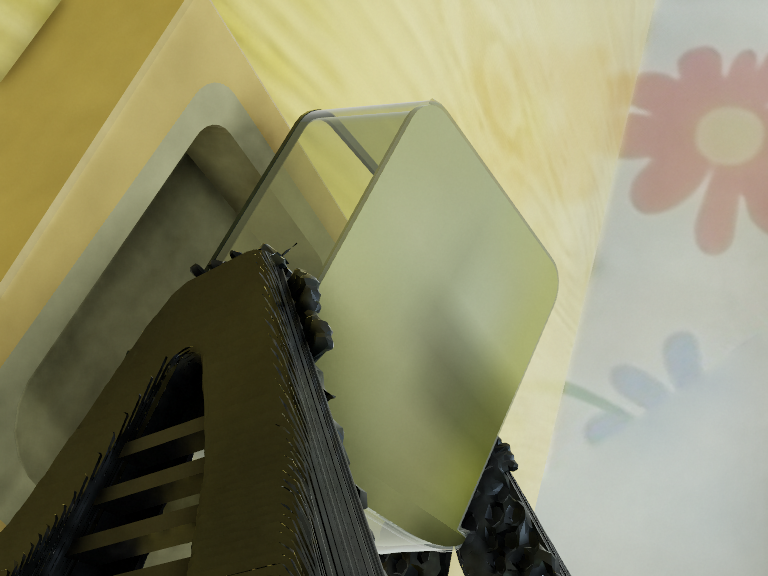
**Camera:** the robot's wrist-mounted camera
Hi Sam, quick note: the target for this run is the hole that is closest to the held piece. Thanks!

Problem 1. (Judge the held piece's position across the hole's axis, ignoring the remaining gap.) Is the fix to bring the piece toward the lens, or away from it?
Toward the lens, 5 mm.
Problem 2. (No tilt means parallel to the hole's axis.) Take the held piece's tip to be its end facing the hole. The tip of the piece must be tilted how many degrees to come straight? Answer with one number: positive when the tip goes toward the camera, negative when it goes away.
+17°
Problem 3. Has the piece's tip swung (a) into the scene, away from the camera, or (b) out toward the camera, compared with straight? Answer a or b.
a
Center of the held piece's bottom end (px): [317, 335]
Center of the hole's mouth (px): [204, 348]
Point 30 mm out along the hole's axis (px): [360, 391]
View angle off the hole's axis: 52°
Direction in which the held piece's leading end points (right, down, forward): [-0.72, -0.10, 0.69]
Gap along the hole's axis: 18 mm
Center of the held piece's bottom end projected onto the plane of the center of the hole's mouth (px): [231, 314]
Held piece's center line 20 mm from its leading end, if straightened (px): [428, 363]
